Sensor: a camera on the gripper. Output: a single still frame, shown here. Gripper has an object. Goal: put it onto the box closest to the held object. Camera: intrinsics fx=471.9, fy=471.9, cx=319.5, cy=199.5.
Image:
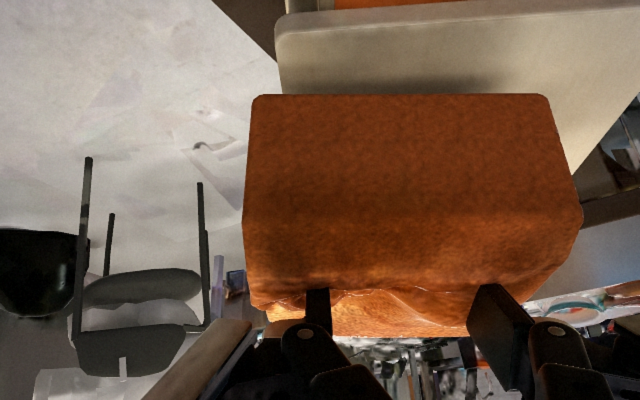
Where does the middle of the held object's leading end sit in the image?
(380, 174)
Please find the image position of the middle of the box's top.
(448, 149)
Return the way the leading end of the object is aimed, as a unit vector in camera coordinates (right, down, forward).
[-0.01, -0.87, 0.49]
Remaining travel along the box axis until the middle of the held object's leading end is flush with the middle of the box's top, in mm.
17.4 mm
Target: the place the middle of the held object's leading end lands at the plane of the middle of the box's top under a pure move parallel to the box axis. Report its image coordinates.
(375, 142)
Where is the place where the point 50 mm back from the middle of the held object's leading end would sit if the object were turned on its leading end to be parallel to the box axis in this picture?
(395, 284)
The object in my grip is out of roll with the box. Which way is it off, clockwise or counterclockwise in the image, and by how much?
Clockwise, by 3°.
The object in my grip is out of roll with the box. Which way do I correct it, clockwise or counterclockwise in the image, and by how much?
Counterclockwise, by 3°.
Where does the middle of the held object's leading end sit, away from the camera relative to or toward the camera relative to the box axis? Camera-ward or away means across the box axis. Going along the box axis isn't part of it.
Toward
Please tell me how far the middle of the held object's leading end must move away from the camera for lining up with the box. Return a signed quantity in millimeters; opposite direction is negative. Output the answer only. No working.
17.0
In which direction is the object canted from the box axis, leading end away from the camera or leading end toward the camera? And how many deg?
Away, 1°
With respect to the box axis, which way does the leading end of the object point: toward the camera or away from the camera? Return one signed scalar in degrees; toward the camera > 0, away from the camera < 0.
-1
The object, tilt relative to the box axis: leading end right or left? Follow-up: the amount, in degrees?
Right, 2°
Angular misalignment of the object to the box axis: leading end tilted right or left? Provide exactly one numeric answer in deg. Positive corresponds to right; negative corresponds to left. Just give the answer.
2
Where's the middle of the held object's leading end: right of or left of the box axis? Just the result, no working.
Left
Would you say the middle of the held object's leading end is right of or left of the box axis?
Left
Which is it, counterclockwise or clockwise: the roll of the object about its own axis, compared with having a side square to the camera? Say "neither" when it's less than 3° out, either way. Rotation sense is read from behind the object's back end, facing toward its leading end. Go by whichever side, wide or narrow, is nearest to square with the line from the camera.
Clockwise
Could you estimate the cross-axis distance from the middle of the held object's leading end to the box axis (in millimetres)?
36.2 mm
